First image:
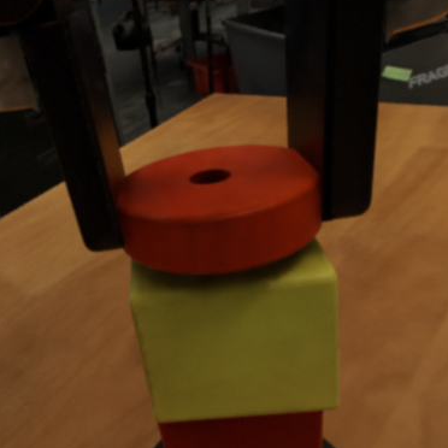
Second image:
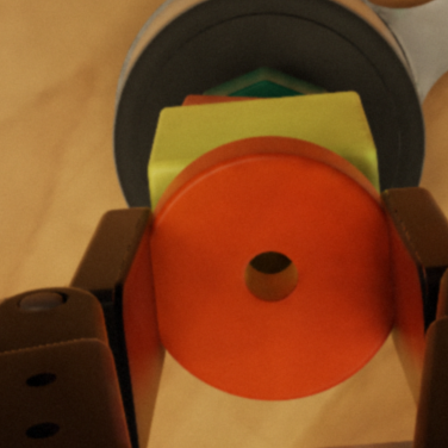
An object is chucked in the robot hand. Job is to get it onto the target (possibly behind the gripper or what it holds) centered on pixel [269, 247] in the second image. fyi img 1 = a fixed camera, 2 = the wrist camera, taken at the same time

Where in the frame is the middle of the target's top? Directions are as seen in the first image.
(217, 240)
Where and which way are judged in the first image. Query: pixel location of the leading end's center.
(215, 226)
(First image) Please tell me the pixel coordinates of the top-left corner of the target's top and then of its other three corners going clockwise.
(131, 215), (291, 190), (340, 274), (127, 301)
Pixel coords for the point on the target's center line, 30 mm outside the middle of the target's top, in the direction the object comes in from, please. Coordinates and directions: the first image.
(199, 82)
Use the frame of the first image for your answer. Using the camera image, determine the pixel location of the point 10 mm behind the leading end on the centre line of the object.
(209, 175)
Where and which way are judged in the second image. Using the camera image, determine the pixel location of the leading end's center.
(270, 253)
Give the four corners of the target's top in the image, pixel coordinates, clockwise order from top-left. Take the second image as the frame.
(146, 163), (376, 144), (393, 331), (164, 348)
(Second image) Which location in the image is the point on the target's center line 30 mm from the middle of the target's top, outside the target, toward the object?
(271, 304)
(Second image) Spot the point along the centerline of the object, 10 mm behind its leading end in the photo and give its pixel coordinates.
(271, 281)
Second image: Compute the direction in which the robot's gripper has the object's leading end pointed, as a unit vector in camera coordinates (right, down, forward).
[0.05, -0.19, 0.98]
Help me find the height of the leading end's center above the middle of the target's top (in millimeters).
3 mm
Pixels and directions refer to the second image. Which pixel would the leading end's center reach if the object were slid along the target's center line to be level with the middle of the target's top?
(270, 249)
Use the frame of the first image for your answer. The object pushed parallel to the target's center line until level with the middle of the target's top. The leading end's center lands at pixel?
(217, 239)
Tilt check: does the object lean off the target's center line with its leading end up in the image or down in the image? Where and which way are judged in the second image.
up
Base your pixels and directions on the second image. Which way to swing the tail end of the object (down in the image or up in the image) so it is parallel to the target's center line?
up
